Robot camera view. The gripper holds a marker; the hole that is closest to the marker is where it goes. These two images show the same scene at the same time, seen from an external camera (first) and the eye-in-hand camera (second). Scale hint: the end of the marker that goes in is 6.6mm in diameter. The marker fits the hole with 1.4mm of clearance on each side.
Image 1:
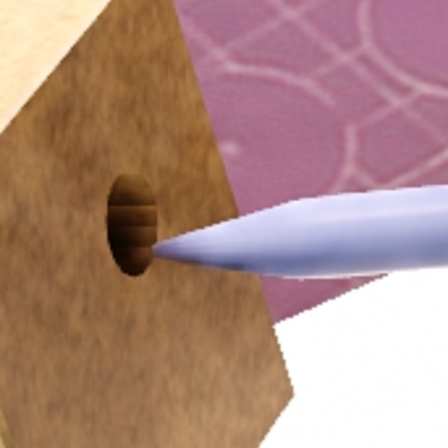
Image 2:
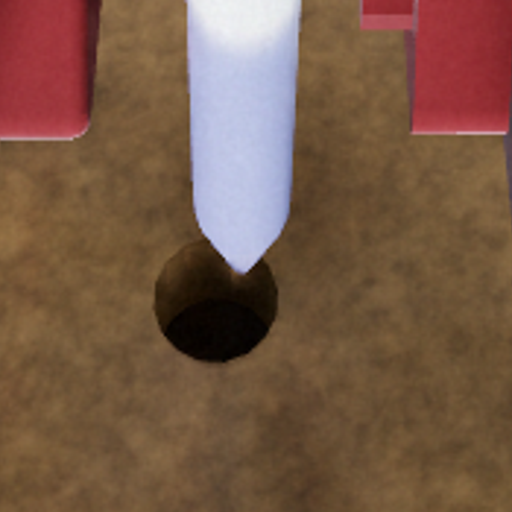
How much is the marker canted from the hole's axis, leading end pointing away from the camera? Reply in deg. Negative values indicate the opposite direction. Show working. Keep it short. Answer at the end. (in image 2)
If it were straight, the marker would be seen about 19° from end-on
It's seen about 16° from end-on
Its back end leans 19 - 16 = 3° toward the camera, so its leading end points away from the camera
So: 3
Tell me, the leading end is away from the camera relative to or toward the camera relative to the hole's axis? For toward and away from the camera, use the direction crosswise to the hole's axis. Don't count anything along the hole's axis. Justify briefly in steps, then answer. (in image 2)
Image 2: leading end at (241, 262), hole at (215, 299)
Image 1: leading end at (156, 252), hole at (132, 223)
Let g be the gap along the axis, d the offset away from image 2's camera, and s the offset to the right in image 2
s ≈ 2.0 mm
In image 2 it looks 2.6 mm out along the axis: 0.32 g + 0.95 d - 0.01 s = 2.6
In image 1 it looks 2.0 mm out along the axis: 0.88 g + 0.27 d - 0.4 s = 2.0
Solving: g = 2.6 mm, d = 1.9 mm
So: away
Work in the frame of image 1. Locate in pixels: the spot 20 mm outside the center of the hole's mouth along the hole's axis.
(337, 214)
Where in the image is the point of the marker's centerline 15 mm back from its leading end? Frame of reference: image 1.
(308, 238)
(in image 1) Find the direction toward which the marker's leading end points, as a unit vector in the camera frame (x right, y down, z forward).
[-0.86, 0.10, 0.50]
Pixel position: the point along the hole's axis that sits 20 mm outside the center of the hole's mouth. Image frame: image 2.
(214, 203)
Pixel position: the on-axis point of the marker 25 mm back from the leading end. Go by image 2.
(242, 156)
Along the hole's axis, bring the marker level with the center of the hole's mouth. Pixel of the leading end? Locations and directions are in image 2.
(241, 274)
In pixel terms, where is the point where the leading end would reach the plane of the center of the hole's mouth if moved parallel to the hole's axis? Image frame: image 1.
(130, 253)
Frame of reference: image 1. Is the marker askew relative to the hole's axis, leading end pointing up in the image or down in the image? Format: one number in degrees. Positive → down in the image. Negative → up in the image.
3
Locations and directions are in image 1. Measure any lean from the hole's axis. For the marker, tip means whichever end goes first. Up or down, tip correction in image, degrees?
Up 3°
